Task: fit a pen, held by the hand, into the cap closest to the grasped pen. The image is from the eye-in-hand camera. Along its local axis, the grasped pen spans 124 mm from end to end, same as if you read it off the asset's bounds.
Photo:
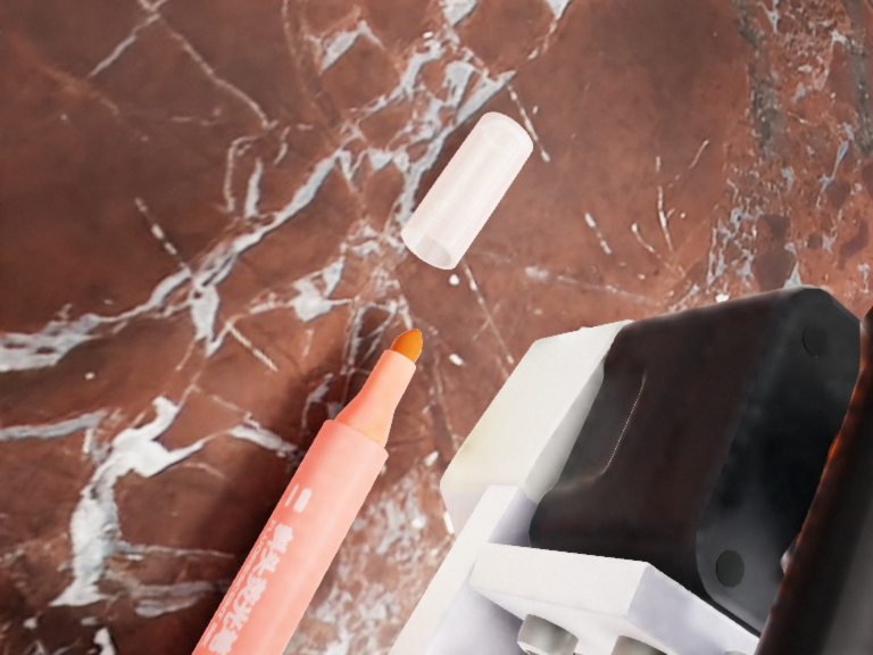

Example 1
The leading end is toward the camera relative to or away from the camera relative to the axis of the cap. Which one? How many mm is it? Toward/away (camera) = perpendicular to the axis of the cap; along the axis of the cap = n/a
toward, 2.5 mm

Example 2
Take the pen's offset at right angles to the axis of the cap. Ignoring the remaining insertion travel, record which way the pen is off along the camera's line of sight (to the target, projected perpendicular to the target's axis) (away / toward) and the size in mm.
Toward, 2.5 mm

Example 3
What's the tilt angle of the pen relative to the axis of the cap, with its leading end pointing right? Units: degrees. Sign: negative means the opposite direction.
-4

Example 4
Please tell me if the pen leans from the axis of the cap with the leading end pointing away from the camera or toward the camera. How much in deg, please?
toward, 1°

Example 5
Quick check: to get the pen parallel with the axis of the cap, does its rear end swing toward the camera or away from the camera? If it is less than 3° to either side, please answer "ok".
ok
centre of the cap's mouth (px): (428, 249)
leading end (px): (415, 331)
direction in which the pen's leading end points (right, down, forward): [0.45, -0.83, 0.33]
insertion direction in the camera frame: [0.51, -0.79, 0.35]
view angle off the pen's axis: 72°
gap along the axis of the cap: 18.8 mm
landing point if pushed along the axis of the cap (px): (459, 264)
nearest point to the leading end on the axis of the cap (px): (383, 314)
